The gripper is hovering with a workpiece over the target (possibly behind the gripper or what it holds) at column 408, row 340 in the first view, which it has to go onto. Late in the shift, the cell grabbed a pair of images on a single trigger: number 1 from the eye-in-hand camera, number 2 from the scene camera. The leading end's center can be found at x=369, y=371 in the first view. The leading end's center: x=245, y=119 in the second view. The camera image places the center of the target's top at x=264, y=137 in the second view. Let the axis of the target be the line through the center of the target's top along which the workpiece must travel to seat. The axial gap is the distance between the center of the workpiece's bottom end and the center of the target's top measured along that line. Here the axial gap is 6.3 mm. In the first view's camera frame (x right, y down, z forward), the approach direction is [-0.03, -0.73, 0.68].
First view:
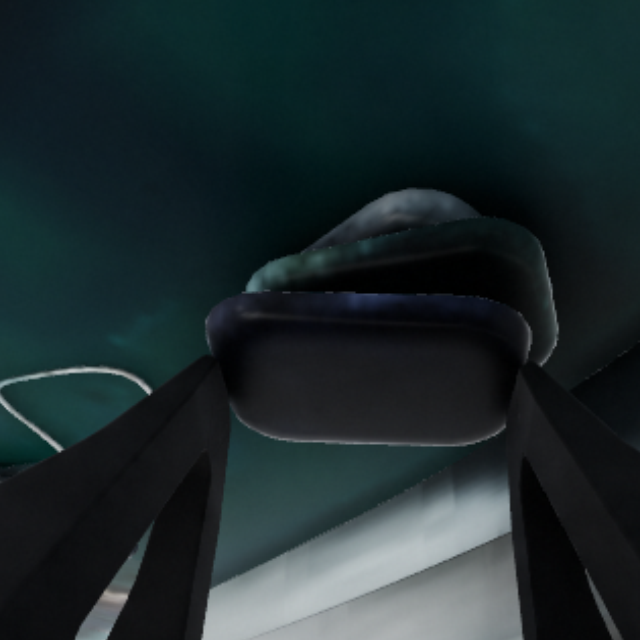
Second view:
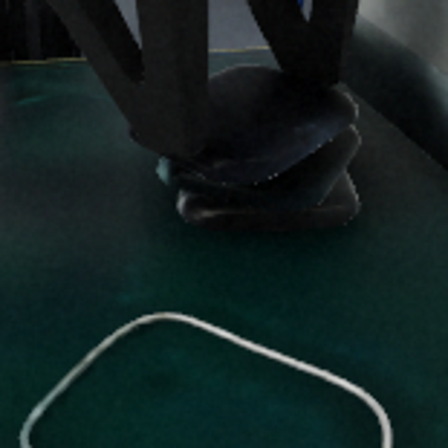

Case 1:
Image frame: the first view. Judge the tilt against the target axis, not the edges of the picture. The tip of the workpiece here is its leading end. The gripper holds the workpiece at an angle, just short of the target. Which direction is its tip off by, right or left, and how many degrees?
Right, 3.3 degrees

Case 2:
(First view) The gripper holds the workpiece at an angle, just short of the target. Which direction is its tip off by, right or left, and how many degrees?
Right, 3.3 degrees

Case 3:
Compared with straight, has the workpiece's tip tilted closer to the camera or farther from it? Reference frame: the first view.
Closer to the camera.

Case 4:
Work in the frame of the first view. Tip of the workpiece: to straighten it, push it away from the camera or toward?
Away

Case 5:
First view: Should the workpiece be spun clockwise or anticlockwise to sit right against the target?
anticlockwise

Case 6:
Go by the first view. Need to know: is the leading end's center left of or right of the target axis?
left

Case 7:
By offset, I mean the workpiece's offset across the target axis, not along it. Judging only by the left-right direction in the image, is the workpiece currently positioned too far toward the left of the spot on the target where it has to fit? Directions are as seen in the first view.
Yes
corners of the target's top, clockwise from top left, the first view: x=236, y=295, x=527, y=235, x=556, y=376, x=317, y=418
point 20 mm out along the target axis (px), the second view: x=266, y=54
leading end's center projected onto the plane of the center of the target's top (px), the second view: x=245, y=145
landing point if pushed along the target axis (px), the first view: x=368, y=338

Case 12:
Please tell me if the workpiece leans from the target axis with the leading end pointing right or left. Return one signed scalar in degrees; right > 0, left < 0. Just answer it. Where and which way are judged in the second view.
-0.3
